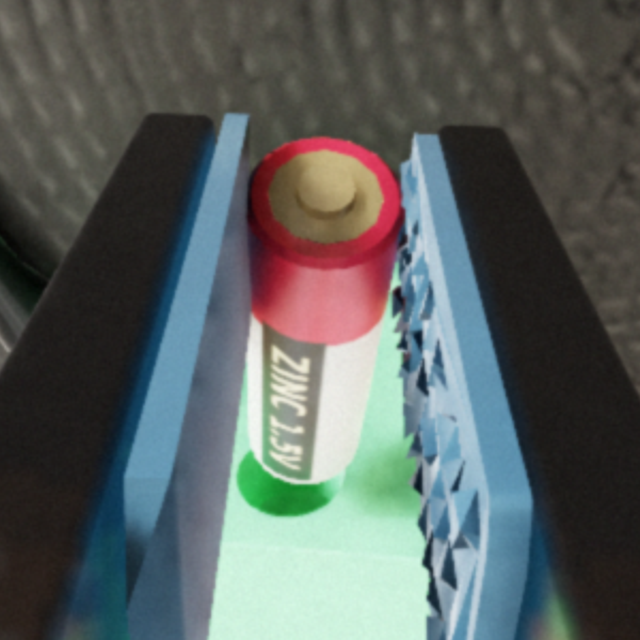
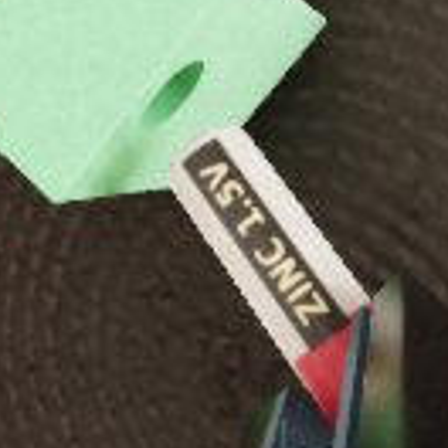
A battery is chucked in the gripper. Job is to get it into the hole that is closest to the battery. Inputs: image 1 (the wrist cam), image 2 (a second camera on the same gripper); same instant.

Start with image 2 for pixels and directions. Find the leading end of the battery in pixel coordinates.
(203, 153)
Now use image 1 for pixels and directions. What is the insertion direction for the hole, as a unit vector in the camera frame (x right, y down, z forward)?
[0.02, 0.68, 0.73]
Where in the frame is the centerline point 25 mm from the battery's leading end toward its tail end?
(312, 339)
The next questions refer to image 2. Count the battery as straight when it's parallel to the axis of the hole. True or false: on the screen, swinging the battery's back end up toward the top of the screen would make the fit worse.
False
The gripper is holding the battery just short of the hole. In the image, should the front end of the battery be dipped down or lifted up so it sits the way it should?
down
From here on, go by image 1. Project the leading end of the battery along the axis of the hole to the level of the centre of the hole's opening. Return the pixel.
(308, 487)
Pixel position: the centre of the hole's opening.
(290, 474)
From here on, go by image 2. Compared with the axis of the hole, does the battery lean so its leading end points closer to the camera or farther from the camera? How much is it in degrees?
15° farther
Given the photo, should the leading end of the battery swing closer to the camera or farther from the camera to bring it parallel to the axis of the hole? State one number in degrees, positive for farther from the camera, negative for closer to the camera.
-15
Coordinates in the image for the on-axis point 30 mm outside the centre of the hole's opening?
(315, 223)
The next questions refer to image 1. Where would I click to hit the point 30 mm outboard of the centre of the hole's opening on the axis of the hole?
(272, 307)
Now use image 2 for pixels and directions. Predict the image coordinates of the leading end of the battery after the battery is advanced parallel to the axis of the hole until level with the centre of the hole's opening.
(156, 110)
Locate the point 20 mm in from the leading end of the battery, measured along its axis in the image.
(275, 253)
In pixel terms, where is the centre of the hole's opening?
(171, 96)
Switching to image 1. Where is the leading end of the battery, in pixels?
(304, 436)
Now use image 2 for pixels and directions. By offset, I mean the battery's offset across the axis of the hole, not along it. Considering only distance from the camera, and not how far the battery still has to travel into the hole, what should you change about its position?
Move it farther from the camera
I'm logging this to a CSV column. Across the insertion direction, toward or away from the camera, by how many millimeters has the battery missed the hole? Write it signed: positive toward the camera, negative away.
1.4
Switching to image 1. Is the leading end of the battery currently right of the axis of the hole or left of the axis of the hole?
Right
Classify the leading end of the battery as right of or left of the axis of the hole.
Right
